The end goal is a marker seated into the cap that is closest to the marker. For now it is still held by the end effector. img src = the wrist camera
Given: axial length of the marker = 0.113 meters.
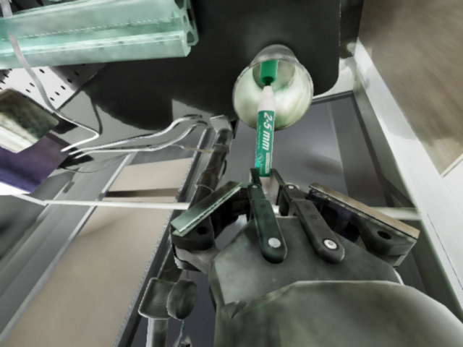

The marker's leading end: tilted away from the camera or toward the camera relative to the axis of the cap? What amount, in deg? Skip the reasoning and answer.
Toward, 7°

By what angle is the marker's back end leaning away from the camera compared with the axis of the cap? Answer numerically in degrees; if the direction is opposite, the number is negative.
7

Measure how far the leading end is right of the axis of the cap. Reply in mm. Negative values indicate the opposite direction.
0

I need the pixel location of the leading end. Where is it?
(267, 80)

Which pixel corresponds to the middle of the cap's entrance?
(267, 79)

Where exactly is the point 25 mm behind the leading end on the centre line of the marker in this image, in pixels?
(265, 106)

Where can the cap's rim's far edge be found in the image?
(267, 83)

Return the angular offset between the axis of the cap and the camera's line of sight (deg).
60°

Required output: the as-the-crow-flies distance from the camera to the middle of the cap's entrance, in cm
19.1 cm

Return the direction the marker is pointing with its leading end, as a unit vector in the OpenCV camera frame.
[0.04, -0.99, -0.12]

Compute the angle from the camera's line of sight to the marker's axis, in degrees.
67°

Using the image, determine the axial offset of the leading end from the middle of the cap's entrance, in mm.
3 mm

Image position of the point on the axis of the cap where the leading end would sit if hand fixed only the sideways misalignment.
(267, 82)

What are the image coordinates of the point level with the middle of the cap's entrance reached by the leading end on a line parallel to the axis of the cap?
(267, 77)

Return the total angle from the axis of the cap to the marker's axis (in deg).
7°
